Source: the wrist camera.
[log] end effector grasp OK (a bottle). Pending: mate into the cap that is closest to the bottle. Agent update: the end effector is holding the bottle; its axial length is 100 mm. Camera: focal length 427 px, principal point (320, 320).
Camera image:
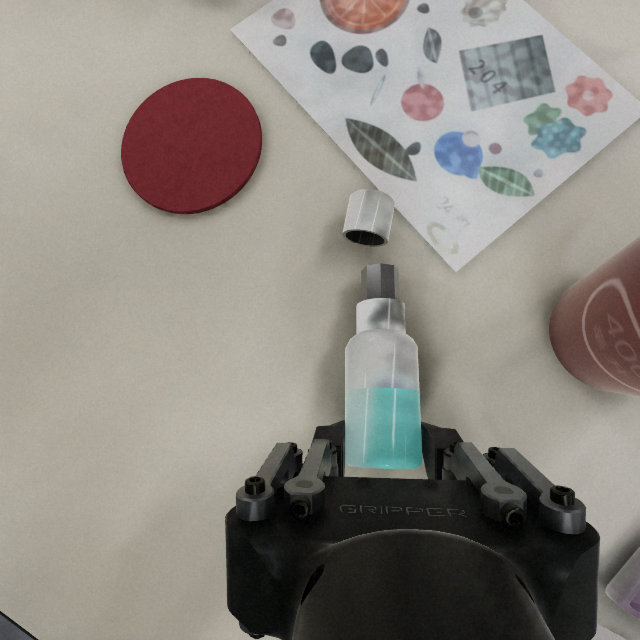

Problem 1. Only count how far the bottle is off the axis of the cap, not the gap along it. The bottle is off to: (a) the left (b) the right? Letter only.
b
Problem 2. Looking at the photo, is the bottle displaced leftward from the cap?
No
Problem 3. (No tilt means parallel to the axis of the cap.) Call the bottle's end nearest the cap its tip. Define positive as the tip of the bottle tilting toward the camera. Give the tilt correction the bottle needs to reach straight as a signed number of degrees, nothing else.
7
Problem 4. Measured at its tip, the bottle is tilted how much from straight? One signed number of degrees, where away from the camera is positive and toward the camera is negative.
+7°
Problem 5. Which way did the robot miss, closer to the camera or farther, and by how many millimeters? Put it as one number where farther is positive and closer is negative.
+2.5 mm
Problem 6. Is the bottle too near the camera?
No
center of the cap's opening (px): (364, 238)
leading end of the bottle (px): (379, 270)
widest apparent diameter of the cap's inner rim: 40 px
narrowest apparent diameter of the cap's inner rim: 13 px
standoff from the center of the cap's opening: 15.5 mm
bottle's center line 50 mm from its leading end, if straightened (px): (362, 362)
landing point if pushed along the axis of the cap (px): (384, 243)
